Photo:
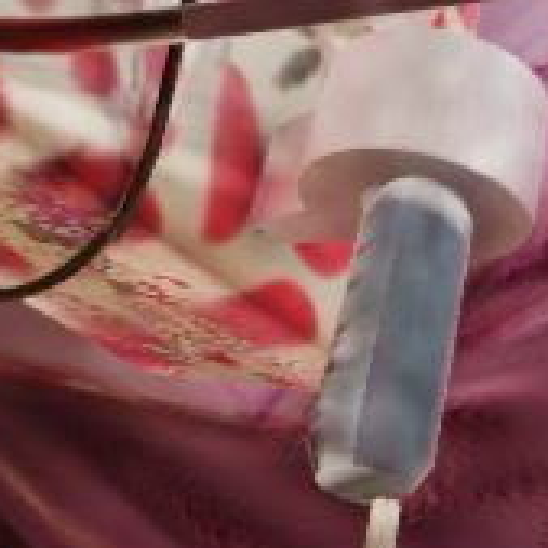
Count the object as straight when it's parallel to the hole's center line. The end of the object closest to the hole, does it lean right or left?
It leans left.

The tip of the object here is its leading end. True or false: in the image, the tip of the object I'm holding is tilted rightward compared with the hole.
False

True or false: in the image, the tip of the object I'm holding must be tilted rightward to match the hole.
True

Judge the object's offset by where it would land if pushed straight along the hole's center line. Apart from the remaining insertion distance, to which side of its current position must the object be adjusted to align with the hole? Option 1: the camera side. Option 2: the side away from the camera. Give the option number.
2

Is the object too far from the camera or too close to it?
Too close to the camera, by 10.7 mm.

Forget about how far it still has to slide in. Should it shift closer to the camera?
No

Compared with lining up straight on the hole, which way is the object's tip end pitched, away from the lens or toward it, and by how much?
Away from the lens, 12°

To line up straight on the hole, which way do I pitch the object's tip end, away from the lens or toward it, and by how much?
Toward the lens, 12°

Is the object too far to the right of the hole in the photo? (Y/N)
Y
